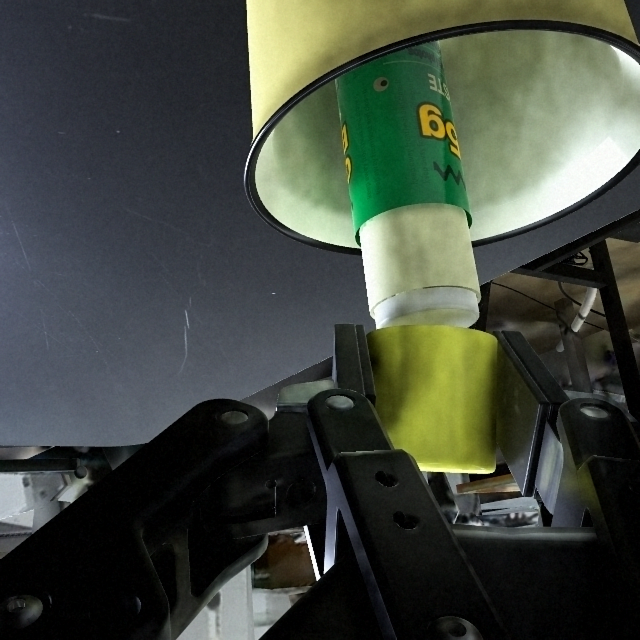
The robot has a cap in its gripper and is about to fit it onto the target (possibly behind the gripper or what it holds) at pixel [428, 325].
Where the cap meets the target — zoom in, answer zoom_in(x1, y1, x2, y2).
zoom_in(320, 210, 610, 500)
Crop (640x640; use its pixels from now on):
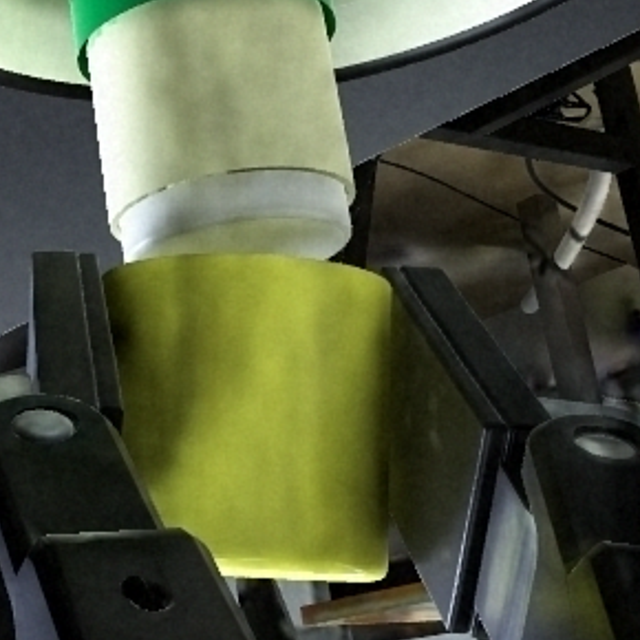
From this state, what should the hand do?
Swing the cap's rear end 9.8° right and 4.2° to the near side, pivoting on its leading end. Move the cap 4.8 mm to the far side. Then push it straight on.
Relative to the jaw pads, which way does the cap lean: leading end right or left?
Right
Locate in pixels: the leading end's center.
[244, 284]
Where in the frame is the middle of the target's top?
[238, 255]
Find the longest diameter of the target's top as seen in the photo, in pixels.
229 px
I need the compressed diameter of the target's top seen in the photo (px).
67 px
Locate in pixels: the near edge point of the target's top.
[233, 219]
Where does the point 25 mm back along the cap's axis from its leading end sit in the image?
[237, 525]
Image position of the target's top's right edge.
[354, 238]
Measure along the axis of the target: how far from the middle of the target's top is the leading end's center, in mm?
4.8 mm
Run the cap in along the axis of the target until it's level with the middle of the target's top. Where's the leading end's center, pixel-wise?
[237, 242]
